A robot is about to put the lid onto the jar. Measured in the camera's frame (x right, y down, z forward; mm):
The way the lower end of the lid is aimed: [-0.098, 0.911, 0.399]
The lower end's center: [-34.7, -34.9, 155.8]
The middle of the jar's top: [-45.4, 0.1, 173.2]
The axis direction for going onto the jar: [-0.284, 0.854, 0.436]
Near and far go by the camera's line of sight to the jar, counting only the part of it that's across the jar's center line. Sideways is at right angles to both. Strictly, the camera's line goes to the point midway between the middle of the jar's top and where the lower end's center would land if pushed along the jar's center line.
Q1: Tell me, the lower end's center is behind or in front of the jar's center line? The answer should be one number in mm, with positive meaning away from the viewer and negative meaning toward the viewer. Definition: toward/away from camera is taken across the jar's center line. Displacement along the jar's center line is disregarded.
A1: 0.6
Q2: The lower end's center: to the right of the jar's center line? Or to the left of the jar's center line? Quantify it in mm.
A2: left, 0.8 mm
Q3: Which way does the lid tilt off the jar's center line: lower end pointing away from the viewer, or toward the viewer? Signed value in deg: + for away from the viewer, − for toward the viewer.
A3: -5
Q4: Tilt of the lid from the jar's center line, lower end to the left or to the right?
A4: right
